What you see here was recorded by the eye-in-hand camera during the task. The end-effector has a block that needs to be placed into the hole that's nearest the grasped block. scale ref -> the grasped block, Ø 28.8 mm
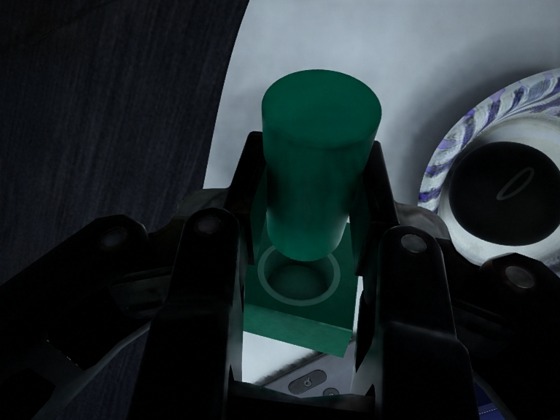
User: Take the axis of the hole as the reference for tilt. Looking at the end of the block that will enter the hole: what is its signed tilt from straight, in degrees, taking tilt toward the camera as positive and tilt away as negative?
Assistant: -13.8°

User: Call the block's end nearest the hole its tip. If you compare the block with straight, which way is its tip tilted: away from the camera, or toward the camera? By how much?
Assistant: Away from the camera, 13.8 degrees

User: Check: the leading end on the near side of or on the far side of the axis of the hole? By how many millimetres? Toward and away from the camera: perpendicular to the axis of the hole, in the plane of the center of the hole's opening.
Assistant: Near side, 3.5 mm

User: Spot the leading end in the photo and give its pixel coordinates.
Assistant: (304, 227)

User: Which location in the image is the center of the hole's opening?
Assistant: (298, 269)

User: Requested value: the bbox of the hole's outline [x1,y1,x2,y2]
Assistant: [263, 243, 334, 300]

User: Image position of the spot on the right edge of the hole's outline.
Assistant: (334, 273)

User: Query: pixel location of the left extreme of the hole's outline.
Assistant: (264, 264)

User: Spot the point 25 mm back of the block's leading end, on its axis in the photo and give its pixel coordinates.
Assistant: (310, 187)

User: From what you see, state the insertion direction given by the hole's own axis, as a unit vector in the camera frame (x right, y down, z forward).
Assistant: [-0.03, 0.74, 0.67]

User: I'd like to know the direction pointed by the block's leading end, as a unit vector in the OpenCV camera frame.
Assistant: [-0.01, 0.56, 0.83]

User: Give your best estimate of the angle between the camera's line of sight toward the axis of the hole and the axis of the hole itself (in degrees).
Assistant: 37.8°

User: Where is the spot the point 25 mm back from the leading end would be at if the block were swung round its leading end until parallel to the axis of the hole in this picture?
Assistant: (310, 175)

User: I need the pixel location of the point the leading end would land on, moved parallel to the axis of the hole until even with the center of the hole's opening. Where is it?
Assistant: (299, 275)
